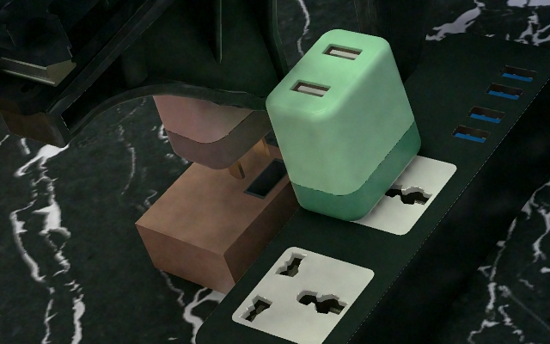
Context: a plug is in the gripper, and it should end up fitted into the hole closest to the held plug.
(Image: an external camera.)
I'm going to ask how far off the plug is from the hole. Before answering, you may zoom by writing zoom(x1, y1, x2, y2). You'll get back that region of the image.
zoom(190, 70, 320, 200)
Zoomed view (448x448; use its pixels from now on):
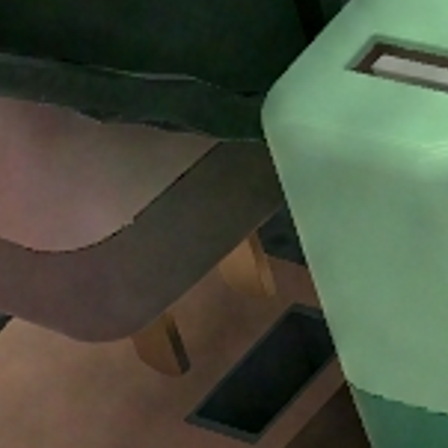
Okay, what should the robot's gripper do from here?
Twist the plug 4° counterclockwise, as seen from its tail end. Shift the plug 0.004 m right and 0.006 m to the near side. Then slide it straight in.
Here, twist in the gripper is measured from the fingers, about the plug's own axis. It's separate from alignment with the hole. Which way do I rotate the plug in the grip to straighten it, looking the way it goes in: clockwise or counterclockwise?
counterclockwise
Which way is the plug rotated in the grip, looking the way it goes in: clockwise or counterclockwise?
clockwise
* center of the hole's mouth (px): (274, 372)
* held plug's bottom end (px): (210, 331)
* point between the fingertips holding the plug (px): (76, 109)
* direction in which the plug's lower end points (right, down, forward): [0.27, 0.75, 0.60]
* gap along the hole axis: 0.003 m
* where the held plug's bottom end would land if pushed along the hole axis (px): (219, 353)
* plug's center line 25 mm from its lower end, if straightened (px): (137, 140)
